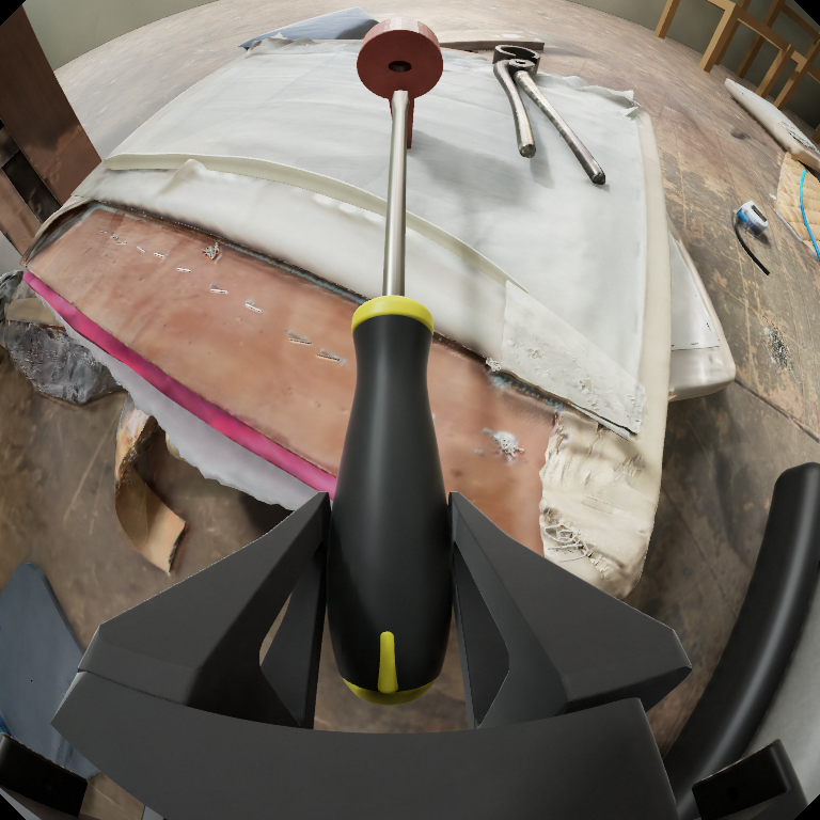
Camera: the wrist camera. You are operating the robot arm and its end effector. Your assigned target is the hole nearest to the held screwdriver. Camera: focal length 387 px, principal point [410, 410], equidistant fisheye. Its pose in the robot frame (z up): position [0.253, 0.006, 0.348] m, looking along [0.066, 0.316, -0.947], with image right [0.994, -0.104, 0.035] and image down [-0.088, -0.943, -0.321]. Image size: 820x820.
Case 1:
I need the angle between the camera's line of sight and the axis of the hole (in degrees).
20

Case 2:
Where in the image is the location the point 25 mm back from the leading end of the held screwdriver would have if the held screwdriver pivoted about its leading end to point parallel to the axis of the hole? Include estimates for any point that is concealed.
[400, 109]

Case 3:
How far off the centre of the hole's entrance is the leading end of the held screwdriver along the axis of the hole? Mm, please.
17.8 mm

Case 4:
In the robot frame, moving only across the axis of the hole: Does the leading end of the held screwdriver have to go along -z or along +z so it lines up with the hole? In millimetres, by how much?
9.8 mm +z

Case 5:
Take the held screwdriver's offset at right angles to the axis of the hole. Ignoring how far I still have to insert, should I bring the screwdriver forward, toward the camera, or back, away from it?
I should bring it forward.

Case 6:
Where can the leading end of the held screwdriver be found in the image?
[401, 91]

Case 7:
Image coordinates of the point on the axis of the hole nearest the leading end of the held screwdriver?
[399, 76]

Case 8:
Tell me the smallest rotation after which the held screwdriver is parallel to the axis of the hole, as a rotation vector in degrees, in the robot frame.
[-2, 0, 0]

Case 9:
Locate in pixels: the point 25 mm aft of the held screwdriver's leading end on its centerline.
[400, 111]

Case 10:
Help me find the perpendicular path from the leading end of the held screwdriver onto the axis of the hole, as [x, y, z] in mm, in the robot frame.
[-1.0, 0.1, 9.8]

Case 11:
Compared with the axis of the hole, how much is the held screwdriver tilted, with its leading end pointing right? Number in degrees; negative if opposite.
0

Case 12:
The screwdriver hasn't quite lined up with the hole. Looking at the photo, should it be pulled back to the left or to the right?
It should be pulled back to the left.

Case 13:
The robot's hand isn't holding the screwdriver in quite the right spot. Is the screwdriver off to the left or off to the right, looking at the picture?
It's off to the right.

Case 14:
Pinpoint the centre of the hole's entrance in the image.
[399, 66]

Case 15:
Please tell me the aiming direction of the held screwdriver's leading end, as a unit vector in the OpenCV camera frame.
[0.00, -0.96, 0.28]

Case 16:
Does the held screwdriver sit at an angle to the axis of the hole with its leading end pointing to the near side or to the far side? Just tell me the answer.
Near side

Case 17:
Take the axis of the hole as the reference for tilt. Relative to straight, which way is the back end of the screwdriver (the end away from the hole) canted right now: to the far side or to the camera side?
Far side

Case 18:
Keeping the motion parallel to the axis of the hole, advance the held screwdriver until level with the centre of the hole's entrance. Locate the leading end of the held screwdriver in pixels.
[401, 80]
